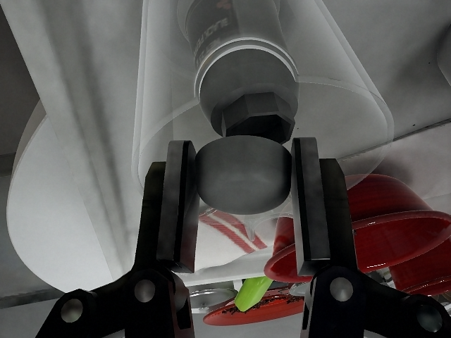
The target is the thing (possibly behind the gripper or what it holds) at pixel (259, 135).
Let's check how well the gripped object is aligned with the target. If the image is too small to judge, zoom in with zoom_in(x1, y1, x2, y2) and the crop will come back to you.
zoom_in(150, 60, 360, 270)
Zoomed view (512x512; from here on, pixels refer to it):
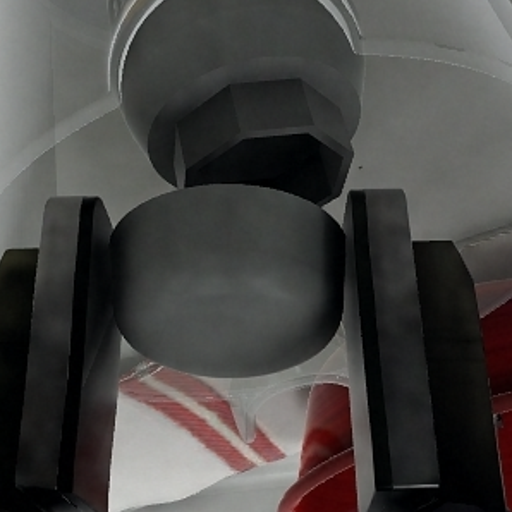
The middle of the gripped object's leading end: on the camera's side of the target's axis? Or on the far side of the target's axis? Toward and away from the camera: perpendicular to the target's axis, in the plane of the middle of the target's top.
Camera's side
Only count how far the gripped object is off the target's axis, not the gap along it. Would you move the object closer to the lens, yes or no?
No
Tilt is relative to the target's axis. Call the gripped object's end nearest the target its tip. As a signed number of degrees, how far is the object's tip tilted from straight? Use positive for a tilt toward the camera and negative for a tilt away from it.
-2°
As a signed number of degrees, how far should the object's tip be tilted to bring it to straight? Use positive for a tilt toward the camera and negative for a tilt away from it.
+2°
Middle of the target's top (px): [266, 183]
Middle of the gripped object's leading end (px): [227, 255]
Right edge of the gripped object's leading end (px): [348, 246]
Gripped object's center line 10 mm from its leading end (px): [226, 323]
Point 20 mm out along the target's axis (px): [297, 308]
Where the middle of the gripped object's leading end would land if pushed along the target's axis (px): [212, 185]
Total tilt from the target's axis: 11 deg
